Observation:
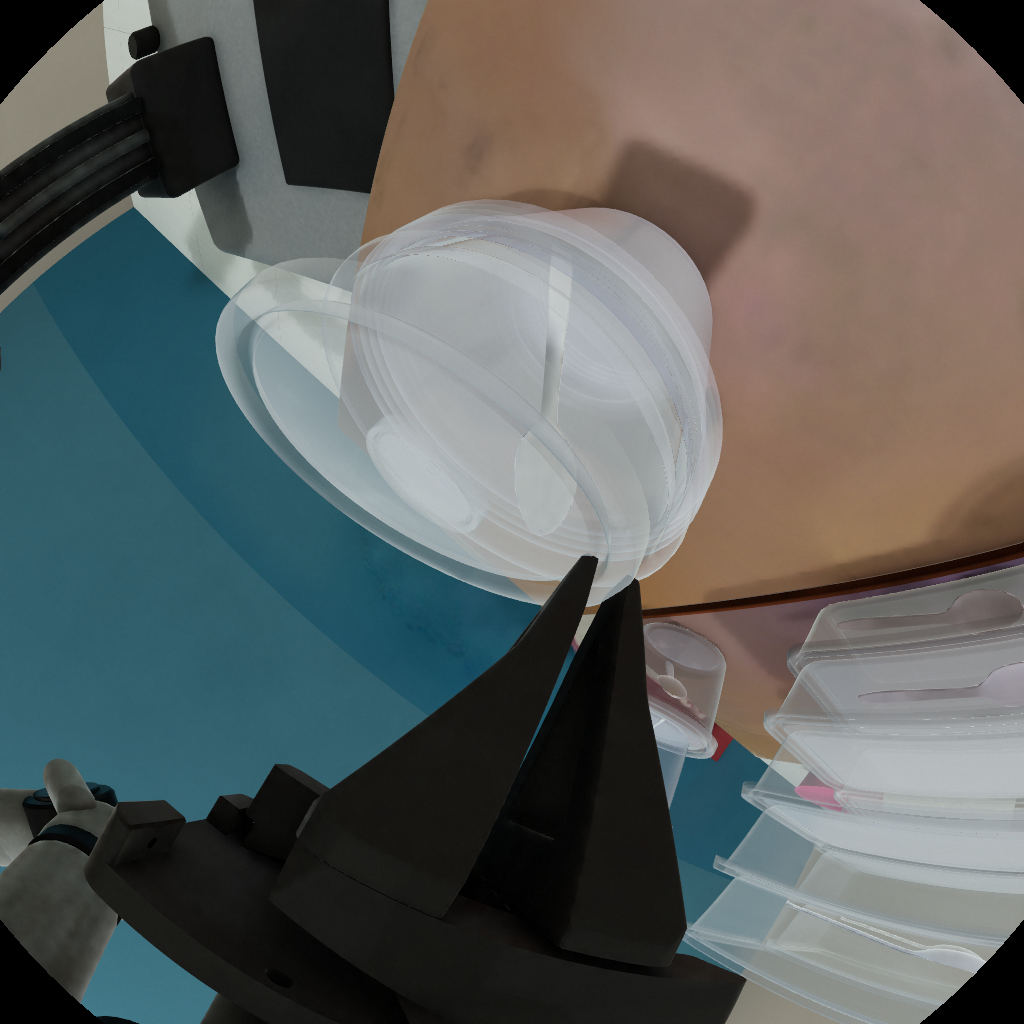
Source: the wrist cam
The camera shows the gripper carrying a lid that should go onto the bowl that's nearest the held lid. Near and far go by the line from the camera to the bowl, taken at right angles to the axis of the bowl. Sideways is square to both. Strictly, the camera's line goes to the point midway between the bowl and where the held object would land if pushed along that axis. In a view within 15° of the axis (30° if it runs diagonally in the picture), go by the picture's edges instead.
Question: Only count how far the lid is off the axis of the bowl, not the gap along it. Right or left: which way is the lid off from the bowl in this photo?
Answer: It's off to the left.
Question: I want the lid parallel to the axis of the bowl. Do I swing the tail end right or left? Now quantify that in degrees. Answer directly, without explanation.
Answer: 9.2° left
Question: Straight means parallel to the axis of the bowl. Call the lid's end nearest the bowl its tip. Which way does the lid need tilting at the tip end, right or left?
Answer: Right
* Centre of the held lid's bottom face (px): [413, 465]
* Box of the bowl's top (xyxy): [320, 238, 685, 587]
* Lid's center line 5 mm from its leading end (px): [403, 481]
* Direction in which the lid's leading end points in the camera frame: [0.43, -0.81, 0.40]
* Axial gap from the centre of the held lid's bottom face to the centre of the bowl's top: 14.3 mm
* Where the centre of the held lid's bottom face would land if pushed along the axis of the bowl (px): [448, 429]
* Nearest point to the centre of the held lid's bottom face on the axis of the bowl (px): [437, 485]
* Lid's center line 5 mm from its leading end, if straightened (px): [401, 479]
